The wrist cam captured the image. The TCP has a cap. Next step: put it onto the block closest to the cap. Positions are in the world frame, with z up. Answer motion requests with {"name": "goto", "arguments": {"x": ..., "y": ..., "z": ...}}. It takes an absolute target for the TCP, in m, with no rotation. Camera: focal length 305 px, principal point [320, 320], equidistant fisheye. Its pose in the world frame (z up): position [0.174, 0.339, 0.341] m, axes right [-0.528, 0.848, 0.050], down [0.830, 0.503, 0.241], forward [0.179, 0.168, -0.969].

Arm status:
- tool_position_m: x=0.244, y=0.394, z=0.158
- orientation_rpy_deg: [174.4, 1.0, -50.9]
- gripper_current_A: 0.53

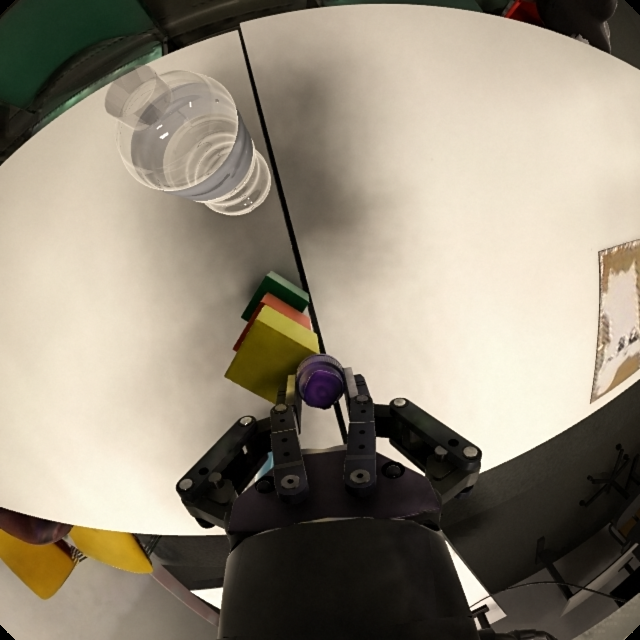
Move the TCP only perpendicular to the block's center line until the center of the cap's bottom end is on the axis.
{"name": "goto", "arguments": {"x": 0.258, "y": 0.363, "z": 0.158}}
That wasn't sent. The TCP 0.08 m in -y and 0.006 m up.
{"name": "goto", "arguments": {"x": 0.244, "y": 0.314, "z": 0.164}}
